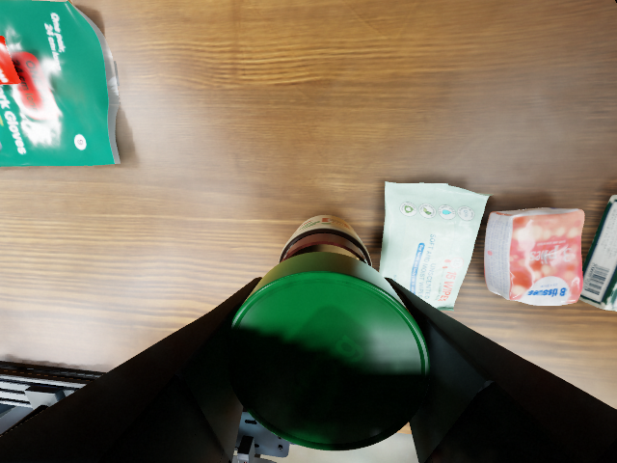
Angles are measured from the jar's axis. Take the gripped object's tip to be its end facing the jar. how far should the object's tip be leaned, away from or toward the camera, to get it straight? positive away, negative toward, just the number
-4°
